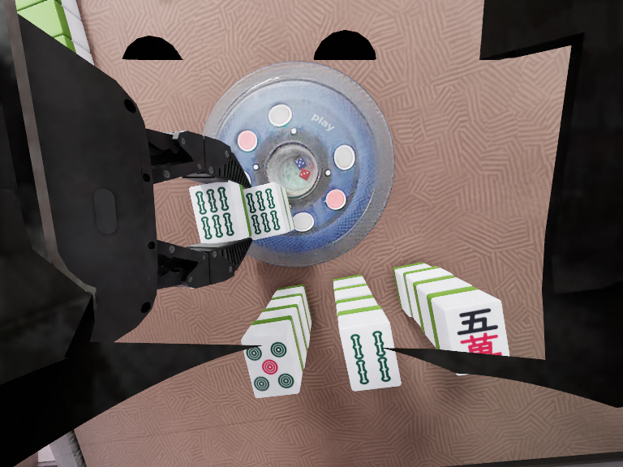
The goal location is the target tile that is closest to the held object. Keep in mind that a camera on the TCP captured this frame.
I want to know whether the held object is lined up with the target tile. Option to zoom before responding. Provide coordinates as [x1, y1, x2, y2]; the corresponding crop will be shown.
[130, 120, 320, 310]
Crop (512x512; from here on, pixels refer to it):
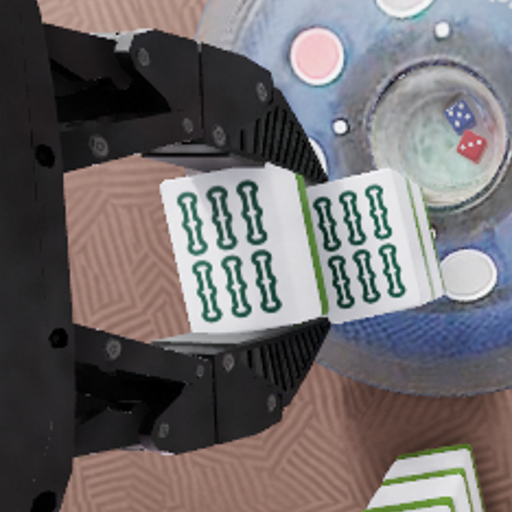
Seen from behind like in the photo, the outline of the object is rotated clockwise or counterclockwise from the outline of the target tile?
clockwise
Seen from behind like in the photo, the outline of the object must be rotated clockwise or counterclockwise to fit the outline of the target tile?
counterclockwise
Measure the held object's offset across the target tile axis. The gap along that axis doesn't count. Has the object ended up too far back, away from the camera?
Yes
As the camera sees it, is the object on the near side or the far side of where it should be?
the far side
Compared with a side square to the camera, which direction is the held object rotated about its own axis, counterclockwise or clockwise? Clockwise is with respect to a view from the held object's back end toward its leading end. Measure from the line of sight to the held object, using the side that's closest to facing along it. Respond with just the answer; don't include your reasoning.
Counterclockwise
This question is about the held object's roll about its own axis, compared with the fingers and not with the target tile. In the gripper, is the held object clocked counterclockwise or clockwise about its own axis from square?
Counterclockwise
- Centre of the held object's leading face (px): (269, 252)
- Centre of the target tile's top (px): (359, 247)
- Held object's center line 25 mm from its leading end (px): (229, 252)
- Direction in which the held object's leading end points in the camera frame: [0.06, -0.10, 0.99]
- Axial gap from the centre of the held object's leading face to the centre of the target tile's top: 3 mm
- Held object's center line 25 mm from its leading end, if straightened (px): (227, 252)
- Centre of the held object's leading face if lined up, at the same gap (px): (356, 247)
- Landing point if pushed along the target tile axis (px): (274, 253)
